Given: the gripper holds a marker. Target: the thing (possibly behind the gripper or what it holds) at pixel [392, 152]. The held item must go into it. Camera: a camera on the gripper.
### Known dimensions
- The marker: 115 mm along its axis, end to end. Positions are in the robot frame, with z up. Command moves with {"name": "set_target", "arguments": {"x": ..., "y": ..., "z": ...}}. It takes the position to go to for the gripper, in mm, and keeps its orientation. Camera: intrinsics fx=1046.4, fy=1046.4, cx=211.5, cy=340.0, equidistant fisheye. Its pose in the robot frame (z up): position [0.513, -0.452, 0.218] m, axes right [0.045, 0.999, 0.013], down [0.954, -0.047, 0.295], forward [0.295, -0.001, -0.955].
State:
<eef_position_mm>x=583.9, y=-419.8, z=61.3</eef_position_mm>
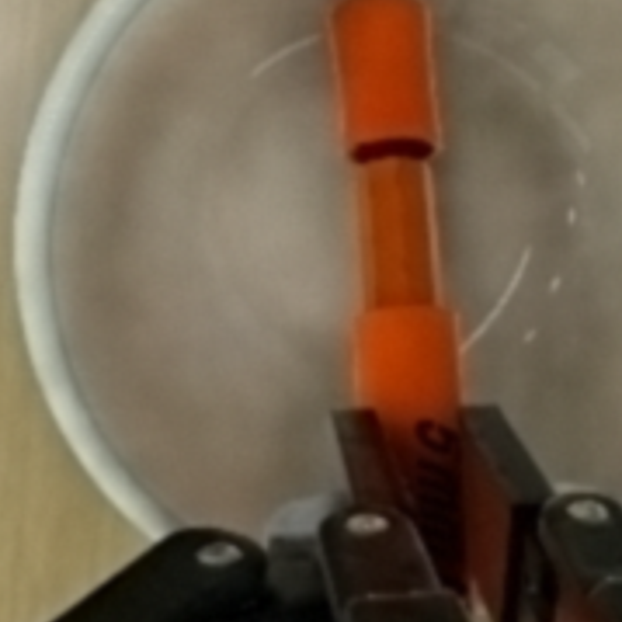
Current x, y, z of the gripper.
x=583.9, y=-419.8, z=61.3
